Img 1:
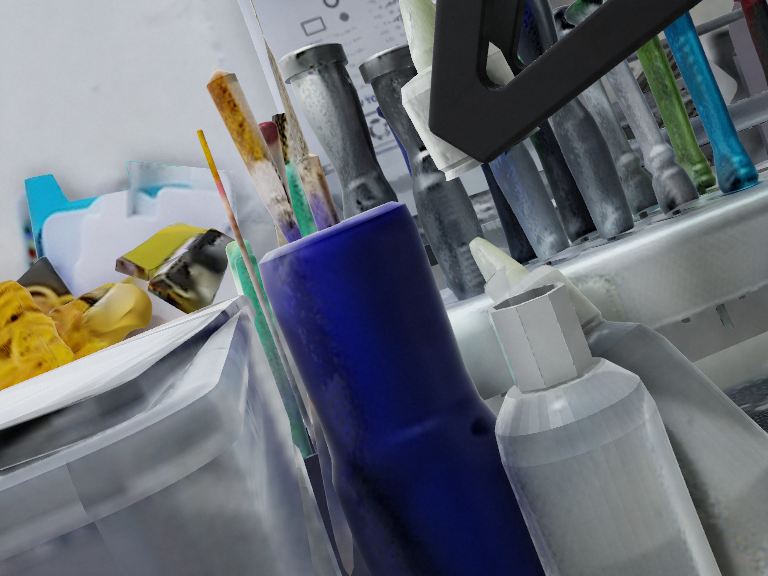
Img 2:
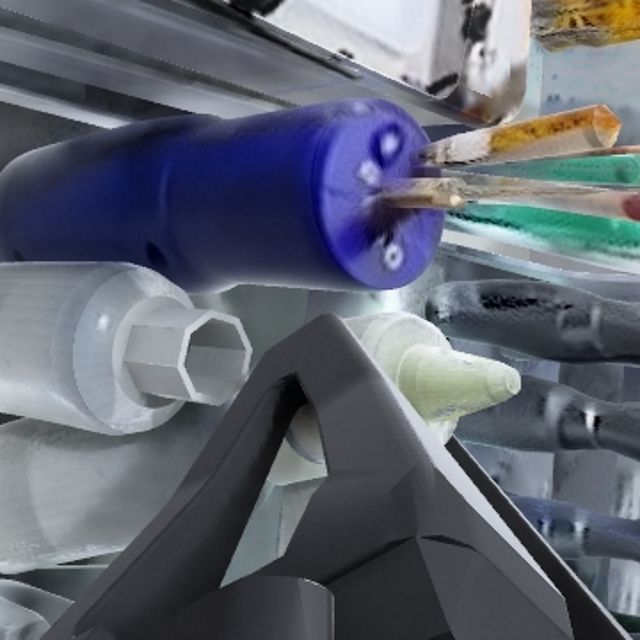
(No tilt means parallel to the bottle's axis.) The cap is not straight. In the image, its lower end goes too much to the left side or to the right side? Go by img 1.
right

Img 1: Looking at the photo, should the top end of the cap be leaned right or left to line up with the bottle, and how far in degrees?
Right, 8°

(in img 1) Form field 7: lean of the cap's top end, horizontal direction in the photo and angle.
Left, 8°

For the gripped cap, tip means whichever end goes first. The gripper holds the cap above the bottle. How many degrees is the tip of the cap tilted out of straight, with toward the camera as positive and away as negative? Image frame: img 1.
-4°

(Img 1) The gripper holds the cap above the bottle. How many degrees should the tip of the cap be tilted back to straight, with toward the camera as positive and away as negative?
+4°

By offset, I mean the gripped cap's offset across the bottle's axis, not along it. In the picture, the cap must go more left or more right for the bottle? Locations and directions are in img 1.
More left

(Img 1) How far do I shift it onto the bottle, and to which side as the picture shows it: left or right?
4.2 mm to the left
